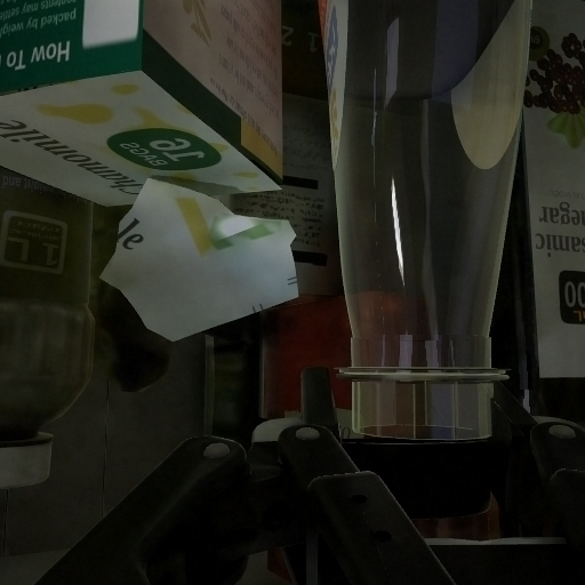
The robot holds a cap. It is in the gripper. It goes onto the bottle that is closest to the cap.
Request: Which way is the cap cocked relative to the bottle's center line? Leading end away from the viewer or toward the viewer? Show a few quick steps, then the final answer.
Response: Leading end at (404,439)
10 mm back along its center line: (406,481)
If it were straight, that would be at (404,480)
The difference has a component of 0.6 px toward the viewer
At about 0.75 px/mm, that's 0.6 / 0.75 = 0.8 mm
Its tail end leans asin(0.8 / 10) = 5° that way, so its leading end points away from the viewer
=> away
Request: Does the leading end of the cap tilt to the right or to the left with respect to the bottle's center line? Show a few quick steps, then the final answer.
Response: Leading end at (404,439)
10 mm back along its center line: (406,481)
If it were straight, that would be at (404,480)
The difference has a component of 1.3 px to the right
At about 4.09 px/mm, that's 1.3 / 4.09 = 0.3 mm
Its tail end leans asin(0.3 / 10) = 2° that way, so its leading end points to the left
=> left
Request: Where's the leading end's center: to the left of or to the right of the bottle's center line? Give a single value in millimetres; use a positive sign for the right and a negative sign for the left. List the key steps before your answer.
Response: Leading end at (404,439), bottle at (420,431)
Gap along the axis ≈ 2.2 mm
Pushed straight on, it lands at (404,430)
Its miss has a component of 16.4 px to the left
Scale that way ≈ 4.06 px/mm
Offset = 16.4 / 4.06 = 4.0 mm
=> -4.0
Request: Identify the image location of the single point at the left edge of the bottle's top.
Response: (351,429)
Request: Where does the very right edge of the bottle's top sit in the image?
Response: (493,433)
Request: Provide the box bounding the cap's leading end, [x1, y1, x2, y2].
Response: [324, 436, 488, 443]
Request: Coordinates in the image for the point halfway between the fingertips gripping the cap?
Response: (390,396)
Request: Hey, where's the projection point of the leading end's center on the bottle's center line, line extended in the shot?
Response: (420,440)
